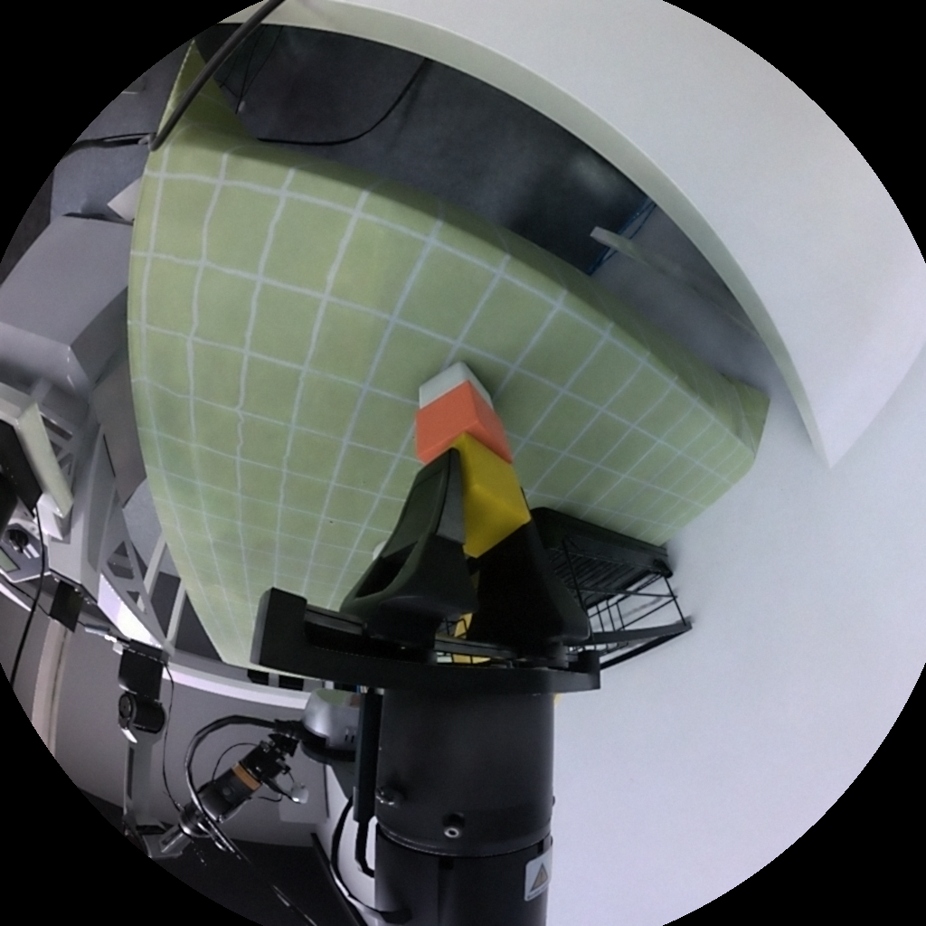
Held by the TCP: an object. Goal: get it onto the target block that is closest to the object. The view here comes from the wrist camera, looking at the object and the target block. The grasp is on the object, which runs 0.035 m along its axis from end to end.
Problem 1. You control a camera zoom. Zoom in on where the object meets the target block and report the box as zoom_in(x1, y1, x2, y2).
zoom_in(330, 430, 530, 630)
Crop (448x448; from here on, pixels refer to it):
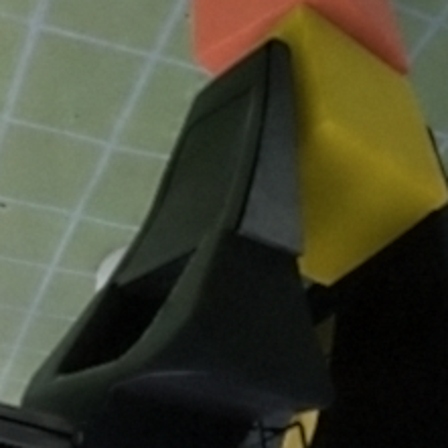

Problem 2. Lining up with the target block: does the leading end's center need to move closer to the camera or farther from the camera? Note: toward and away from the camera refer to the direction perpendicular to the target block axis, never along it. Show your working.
Leading end at x=303, y=91, target block at x=306, y=67
Gap along the axis ≈ 3.3 mm
Pushed straight on, it lands at x=301, y=80
Its miss has a component of 12.2 px farther from the camera
Scale that way ≈ 3.18 px/mm
Offset = 12.2 / 3.18 = 3.8 mm
Answer: closer

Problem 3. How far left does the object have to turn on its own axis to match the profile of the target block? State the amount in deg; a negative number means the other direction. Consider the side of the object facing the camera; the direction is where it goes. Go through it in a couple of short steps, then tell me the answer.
Across its leading end, its midline runs from x=251, y=136 to x=359, y=43
Matched to the target block, that would run from x=241, y=128 to x=369, y=52
So it's rolled about 12° left
Answer: -12

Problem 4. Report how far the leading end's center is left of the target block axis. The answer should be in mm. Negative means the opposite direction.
1.5

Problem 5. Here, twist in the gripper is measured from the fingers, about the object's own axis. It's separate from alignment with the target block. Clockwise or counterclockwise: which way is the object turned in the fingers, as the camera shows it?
clockwise

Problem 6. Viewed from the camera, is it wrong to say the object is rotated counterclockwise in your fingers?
Yes

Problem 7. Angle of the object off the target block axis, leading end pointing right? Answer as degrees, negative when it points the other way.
-1

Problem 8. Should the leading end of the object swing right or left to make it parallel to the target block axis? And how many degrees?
right, 1°

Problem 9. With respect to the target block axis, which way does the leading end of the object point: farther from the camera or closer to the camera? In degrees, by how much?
farther, 6°
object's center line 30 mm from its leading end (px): x=324, y=195
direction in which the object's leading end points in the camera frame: [-0.13, -0.63, 0.76]
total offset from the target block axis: 4.1 mm
